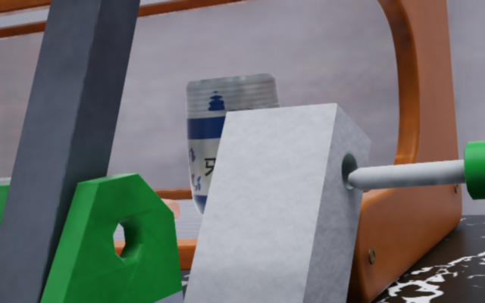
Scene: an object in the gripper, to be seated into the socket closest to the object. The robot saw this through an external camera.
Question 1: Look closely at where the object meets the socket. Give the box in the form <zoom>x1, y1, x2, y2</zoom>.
<zoom>320, 110, 440, 230</zoom>
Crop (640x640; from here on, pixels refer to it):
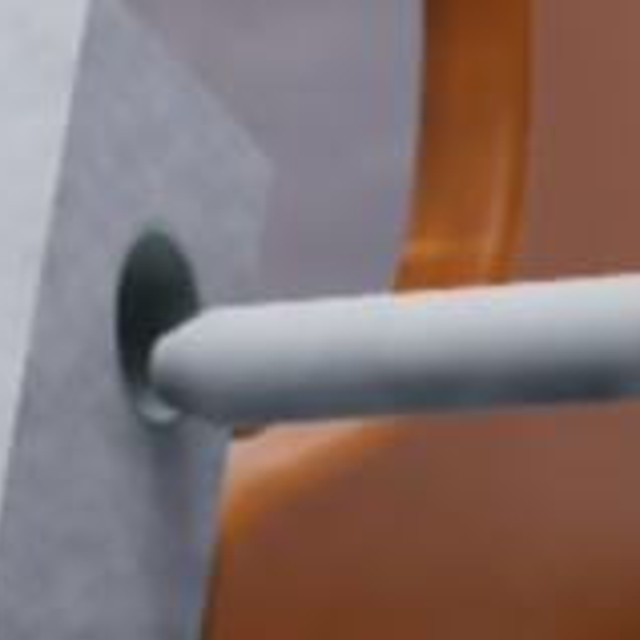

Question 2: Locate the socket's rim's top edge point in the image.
(155, 231)

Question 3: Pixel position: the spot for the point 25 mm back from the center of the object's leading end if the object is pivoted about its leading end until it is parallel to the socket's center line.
(510, 363)

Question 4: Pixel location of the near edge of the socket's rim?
(115, 327)

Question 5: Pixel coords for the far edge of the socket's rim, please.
(200, 325)

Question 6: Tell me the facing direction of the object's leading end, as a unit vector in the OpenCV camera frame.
[-0.90, 0.09, 0.44]

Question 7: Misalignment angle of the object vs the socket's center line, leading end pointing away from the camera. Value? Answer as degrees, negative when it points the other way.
-7

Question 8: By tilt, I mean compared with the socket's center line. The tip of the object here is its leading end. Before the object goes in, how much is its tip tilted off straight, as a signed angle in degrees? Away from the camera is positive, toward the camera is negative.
-7°

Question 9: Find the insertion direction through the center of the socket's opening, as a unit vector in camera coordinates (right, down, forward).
[-0.84, 0.04, 0.55]

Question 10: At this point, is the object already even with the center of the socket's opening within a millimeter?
Yes

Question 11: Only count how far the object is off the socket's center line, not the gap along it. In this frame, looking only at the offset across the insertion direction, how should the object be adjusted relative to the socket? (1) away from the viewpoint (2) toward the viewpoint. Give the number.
1

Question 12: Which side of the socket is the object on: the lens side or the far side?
the lens side

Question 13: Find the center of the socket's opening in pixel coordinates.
(158, 326)

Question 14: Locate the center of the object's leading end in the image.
(160, 372)

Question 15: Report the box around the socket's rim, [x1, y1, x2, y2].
[115, 231, 199, 421]

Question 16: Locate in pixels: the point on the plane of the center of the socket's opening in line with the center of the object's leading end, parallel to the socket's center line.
(152, 373)

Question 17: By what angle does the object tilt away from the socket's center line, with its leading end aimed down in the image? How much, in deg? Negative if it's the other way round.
3
